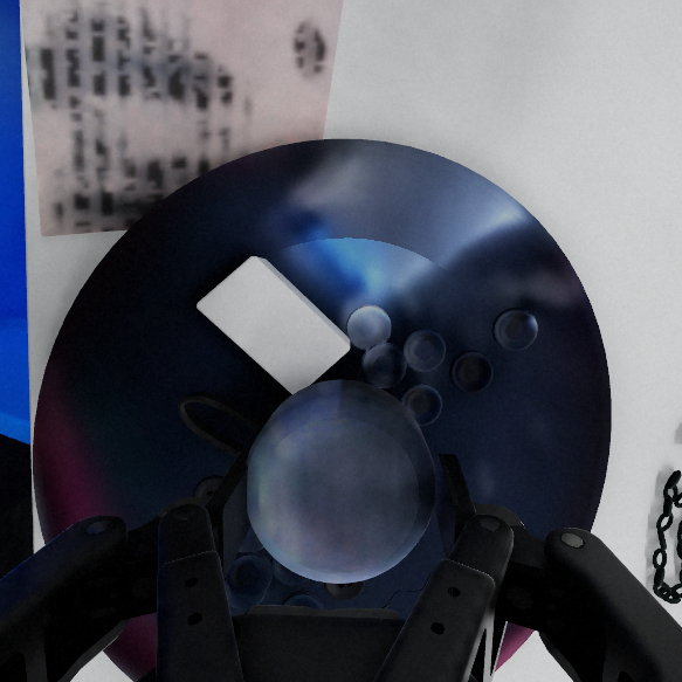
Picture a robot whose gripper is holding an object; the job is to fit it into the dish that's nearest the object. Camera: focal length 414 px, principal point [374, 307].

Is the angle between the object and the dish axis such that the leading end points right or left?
Right

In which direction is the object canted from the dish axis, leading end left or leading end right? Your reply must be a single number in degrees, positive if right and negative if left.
3.6

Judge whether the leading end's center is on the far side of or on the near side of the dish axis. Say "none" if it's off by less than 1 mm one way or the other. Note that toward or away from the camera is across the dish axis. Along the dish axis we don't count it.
Near side

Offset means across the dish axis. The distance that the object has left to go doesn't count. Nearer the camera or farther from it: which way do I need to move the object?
Farther from it.

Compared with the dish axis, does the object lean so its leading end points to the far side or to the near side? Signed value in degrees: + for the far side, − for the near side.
-0.2

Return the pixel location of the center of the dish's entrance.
[336, 455]

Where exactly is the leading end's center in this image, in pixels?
[342, 463]

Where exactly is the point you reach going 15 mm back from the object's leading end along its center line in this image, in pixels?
[338, 482]

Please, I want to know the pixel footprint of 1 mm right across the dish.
2.4

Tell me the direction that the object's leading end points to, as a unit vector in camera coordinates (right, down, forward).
[0.00, -0.06, 1.00]

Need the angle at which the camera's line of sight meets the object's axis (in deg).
24.7°

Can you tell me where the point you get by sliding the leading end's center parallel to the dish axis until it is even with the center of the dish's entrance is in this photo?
[342, 450]

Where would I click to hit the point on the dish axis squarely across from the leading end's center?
[336, 469]

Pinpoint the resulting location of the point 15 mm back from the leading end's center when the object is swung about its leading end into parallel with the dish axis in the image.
[341, 482]
